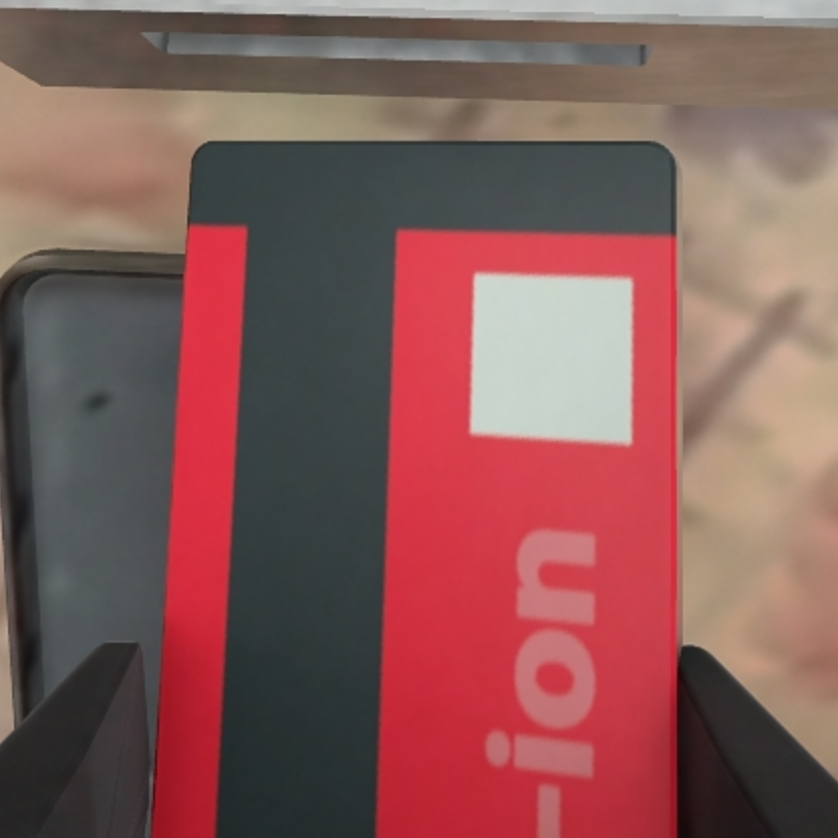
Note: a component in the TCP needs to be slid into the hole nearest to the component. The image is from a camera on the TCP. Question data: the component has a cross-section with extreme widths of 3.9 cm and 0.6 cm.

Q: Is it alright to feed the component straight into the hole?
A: Not yet. Swing the component's rear end 2.4 degrees toward the camera, pivoting on its leading end. Roll it 12.2 degrees clockwise, as seen from its rear end. Move the component 3 mm left and 1 mm away from the camera. Then slide it straight in.

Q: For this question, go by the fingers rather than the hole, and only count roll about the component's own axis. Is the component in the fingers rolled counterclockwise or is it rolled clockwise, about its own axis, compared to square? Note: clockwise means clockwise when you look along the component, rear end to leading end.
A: Counterclockwise

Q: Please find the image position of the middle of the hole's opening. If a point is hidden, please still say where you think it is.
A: (396, 49)

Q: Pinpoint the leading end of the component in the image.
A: (429, 144)

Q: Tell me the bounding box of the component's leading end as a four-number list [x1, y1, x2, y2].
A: [190, 139, 681, 149]

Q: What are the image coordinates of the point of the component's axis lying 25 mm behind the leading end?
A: (419, 469)

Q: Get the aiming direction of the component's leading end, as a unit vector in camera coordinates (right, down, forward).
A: [0.03, -0.99, 0.17]

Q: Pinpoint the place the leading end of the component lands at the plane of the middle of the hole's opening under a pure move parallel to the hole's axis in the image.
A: (433, 48)

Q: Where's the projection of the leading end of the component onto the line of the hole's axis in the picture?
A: (392, 144)

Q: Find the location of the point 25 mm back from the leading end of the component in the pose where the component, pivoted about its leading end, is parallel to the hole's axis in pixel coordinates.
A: (417, 470)
